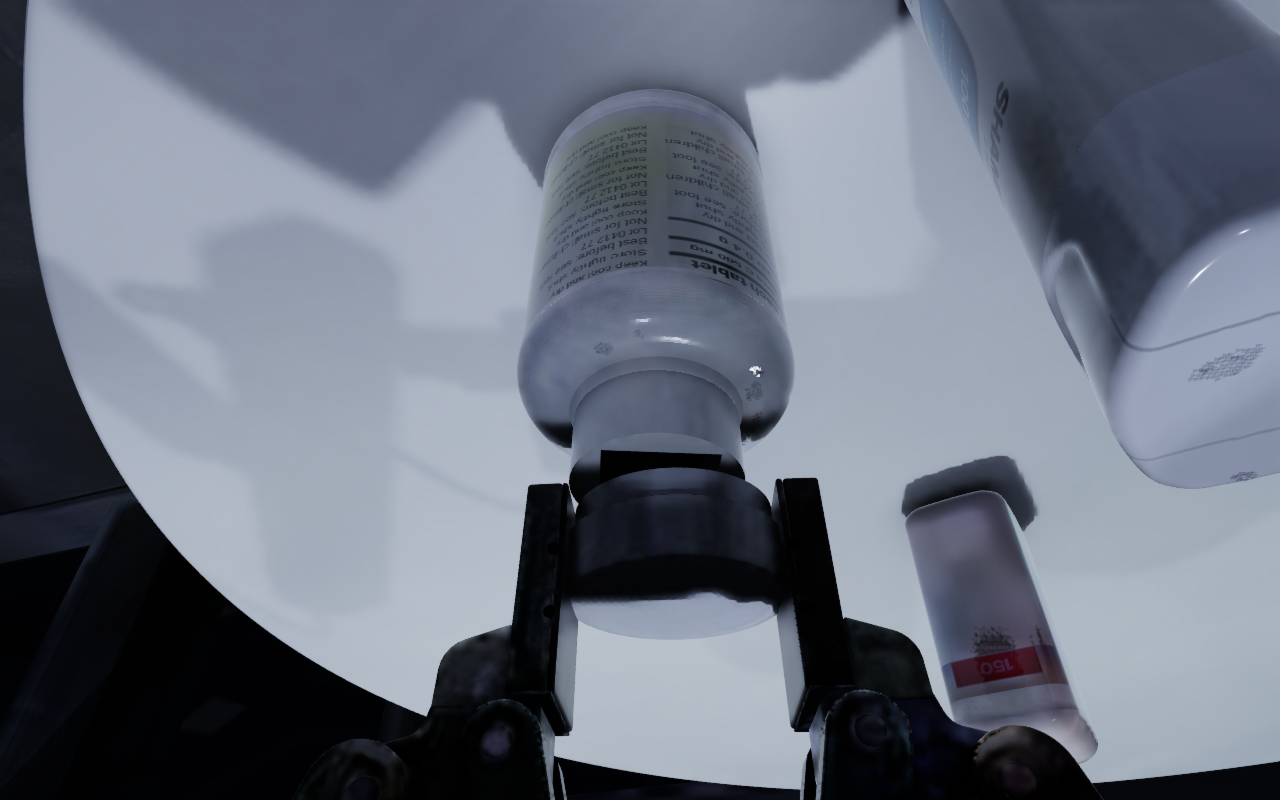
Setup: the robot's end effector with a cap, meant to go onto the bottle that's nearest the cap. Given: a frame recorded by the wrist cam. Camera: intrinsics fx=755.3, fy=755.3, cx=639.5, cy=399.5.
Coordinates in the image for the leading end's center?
(673, 518)

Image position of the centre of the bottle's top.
(657, 485)

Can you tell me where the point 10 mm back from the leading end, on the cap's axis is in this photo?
(674, 568)

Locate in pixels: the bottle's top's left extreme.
(568, 487)

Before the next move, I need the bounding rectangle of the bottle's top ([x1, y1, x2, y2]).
[569, 432, 745, 530]

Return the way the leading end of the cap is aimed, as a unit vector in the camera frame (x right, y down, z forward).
[-0.01, -0.81, 0.59]

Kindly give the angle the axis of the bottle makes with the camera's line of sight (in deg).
57 degrees

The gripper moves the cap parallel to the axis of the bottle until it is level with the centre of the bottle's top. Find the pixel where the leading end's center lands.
(672, 505)

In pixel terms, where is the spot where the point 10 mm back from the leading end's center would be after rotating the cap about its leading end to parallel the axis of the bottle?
(674, 566)

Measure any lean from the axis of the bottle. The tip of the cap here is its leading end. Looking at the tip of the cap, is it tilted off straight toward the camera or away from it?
Toward

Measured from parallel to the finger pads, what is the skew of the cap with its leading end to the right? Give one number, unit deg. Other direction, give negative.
0

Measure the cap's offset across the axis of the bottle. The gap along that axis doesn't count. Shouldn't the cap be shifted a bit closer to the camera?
Yes

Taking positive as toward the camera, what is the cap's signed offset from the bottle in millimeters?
-7 mm
